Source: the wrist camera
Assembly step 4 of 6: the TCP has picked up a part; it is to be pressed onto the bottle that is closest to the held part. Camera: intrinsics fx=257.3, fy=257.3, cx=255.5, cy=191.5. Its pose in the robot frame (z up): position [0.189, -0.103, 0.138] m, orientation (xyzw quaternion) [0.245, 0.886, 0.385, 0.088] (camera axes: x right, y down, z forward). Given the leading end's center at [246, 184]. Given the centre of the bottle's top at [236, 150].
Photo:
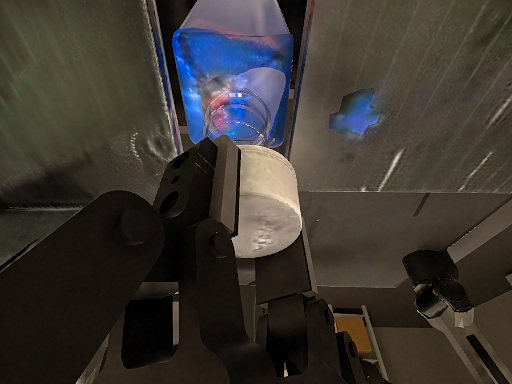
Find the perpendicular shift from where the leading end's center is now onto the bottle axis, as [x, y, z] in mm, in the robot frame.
[8.0, 3.0, 0.0]

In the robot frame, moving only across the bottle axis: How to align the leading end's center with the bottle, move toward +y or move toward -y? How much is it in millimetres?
3.0 mm +y

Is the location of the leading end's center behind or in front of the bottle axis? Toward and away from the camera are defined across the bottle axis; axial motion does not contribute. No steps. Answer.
In front

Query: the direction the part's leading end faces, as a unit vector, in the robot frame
[0.00, -0.01, -1.00]

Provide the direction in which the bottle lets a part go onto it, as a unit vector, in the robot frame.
[0.00, 0.00, -1.00]

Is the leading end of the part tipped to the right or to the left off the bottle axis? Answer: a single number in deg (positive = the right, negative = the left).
-0.1
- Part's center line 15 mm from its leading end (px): [247, 212]

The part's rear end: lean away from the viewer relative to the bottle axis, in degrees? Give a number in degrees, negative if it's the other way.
0.6
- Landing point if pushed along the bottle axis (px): [246, 139]

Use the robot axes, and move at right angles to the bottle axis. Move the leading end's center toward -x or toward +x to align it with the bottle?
+x
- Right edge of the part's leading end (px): [295, 185]
